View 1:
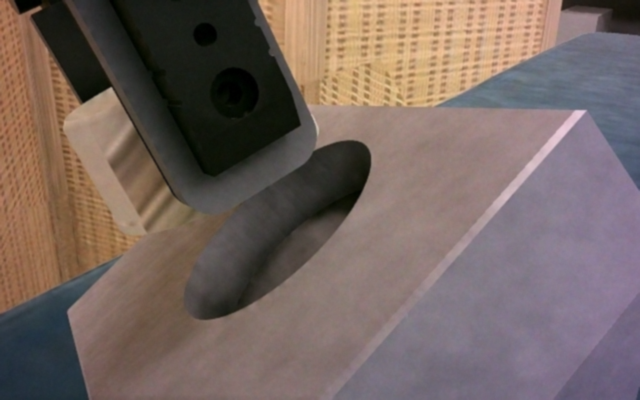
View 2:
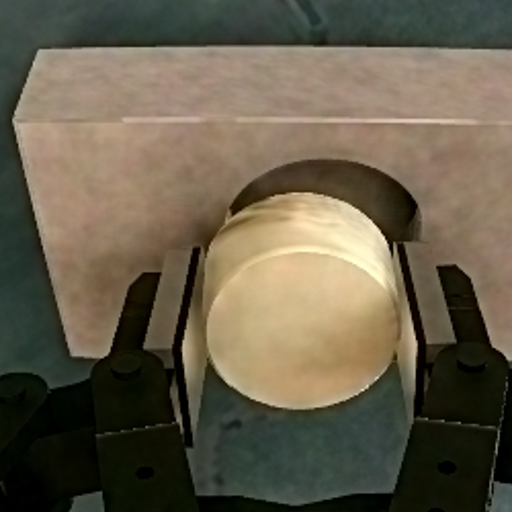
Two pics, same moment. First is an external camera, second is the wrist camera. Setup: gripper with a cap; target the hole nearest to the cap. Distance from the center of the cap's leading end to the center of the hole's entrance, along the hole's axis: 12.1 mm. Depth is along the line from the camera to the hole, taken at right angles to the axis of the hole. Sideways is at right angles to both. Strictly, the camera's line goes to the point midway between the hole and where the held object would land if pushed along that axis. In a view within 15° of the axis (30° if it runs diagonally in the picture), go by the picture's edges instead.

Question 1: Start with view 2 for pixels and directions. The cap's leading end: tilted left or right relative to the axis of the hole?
left

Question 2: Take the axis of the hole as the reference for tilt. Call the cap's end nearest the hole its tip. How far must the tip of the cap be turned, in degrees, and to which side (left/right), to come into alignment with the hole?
3 degrees, right

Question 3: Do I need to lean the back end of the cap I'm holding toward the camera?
No.

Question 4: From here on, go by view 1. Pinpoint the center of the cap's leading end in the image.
x=218, y=173

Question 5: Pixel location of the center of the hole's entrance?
x=273, y=224

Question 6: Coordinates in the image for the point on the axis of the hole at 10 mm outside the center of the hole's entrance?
x=235, y=184

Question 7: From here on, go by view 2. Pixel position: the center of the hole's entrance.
x=324, y=235

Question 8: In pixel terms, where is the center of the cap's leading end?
x=298, y=278

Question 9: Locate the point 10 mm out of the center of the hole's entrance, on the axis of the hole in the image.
x=324, y=270

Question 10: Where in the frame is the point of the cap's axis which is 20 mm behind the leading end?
x=302, y=334

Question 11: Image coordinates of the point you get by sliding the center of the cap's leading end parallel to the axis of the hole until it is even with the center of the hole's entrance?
x=299, y=236

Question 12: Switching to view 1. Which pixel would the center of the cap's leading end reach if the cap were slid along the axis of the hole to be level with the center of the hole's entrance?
x=263, y=220
